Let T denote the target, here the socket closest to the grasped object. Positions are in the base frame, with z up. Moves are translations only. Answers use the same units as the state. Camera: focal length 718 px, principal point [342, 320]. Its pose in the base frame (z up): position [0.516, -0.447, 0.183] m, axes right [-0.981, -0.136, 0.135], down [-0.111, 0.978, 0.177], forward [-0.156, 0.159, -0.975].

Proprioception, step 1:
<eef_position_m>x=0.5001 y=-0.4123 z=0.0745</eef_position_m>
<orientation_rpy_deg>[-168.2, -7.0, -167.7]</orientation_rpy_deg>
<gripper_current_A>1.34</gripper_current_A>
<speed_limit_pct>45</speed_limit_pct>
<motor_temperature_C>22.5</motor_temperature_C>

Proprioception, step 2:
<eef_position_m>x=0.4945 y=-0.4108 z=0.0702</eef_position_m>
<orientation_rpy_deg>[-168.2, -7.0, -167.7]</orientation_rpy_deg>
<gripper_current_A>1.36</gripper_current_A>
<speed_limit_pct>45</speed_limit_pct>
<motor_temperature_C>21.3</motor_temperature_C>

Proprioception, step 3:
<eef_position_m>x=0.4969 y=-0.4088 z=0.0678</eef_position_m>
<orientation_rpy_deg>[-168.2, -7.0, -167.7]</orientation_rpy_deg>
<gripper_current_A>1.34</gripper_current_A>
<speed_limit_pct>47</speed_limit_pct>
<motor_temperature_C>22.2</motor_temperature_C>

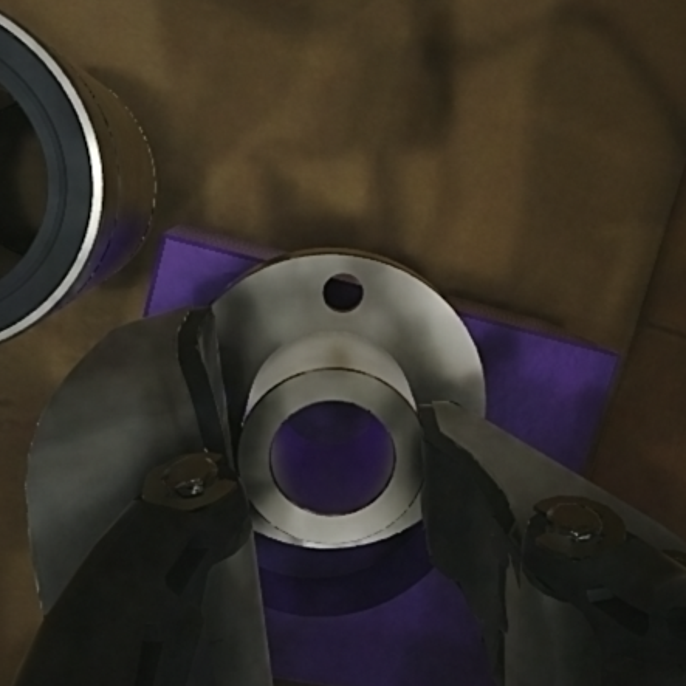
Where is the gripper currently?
x=0.4969 y=-0.4088 z=0.0678

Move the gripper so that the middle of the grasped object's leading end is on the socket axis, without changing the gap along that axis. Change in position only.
x=-0.0047 y=0.0216 z=0.0000

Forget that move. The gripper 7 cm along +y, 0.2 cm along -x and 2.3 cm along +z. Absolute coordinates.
x=0.4949 y=-0.3388 z=0.0908

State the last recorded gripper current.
1.34 A
